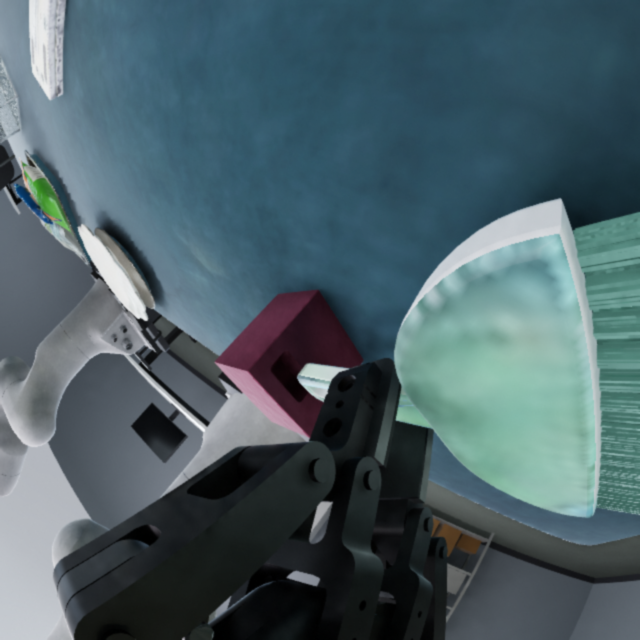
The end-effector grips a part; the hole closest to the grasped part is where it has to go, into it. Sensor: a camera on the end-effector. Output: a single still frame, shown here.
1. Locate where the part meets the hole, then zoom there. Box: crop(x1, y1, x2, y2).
crop(250, 240, 550, 540)
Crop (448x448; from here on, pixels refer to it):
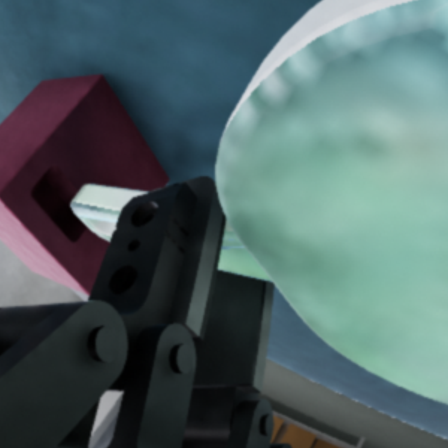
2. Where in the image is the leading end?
(88, 211)
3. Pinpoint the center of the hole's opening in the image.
(64, 204)
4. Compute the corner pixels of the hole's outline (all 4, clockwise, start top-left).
(54, 161), (96, 215), (74, 245), (28, 192)
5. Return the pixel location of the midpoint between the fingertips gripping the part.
(206, 251)
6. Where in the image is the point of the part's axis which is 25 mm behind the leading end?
(136, 222)
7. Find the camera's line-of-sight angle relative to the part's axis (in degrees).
35
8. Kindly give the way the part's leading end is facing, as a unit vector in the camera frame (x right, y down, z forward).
[-0.59, 0.03, 0.81]
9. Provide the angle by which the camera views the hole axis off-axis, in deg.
38
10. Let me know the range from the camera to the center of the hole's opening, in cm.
16.1 cm
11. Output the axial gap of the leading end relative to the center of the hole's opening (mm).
5
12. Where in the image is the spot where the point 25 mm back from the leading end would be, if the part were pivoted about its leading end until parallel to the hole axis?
(143, 223)
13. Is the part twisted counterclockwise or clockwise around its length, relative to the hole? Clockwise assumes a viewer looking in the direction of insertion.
Counterclockwise
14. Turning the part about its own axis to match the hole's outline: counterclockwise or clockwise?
Clockwise
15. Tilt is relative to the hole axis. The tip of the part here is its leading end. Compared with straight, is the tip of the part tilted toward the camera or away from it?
The tip is tilted 6° away from the camera.
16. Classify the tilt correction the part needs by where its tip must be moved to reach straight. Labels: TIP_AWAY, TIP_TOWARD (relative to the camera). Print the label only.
TIP_TOWARD
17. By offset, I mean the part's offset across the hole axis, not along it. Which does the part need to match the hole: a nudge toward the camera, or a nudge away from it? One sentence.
It needs a nudge toward the camera.
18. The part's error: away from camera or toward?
Away from the camera.
